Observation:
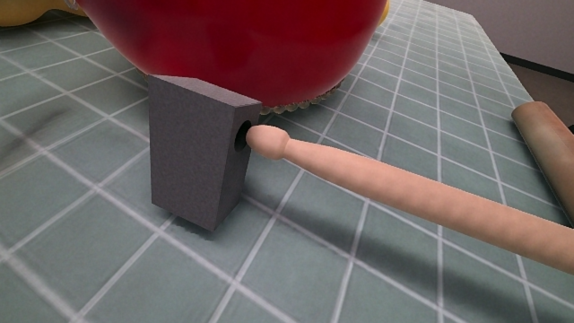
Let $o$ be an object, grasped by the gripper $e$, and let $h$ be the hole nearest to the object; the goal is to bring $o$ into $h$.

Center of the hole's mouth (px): (243, 136)
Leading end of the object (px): (248, 134)
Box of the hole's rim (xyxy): [234, 120, 251, 152]
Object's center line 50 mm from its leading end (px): (357, 174)
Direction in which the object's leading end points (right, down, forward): [-0.93, -0.35, 0.12]
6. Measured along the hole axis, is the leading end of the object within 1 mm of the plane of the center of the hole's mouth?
Yes
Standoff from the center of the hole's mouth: 1 mm
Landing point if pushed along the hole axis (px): (247, 133)
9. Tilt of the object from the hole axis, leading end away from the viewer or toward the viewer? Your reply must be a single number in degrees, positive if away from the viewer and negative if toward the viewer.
0
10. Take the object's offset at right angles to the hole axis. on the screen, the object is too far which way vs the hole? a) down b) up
b
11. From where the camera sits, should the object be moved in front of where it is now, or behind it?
in front
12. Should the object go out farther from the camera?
No
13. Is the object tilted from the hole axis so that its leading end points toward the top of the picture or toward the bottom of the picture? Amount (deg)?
Down, 1 degree
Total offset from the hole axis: 3 mm
